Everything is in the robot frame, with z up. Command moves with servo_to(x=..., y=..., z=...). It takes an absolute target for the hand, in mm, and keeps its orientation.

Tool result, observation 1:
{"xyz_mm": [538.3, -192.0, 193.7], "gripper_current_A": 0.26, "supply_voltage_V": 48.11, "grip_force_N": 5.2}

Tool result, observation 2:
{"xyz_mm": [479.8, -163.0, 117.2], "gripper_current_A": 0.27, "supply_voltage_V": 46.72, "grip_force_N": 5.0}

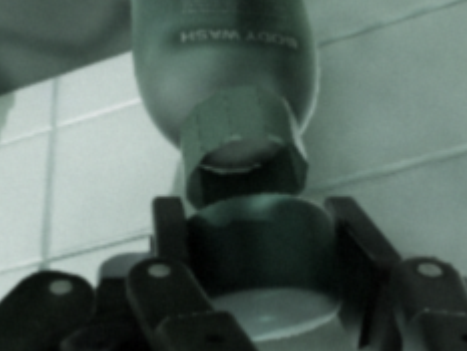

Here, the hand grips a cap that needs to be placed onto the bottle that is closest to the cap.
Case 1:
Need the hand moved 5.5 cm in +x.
servo_to(x=534.8, y=-163.0, z=117.2)
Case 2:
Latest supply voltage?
46.72 V
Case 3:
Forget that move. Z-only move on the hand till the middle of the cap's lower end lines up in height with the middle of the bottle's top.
servo_to(x=479.8, y=-163.0, z=98.6)
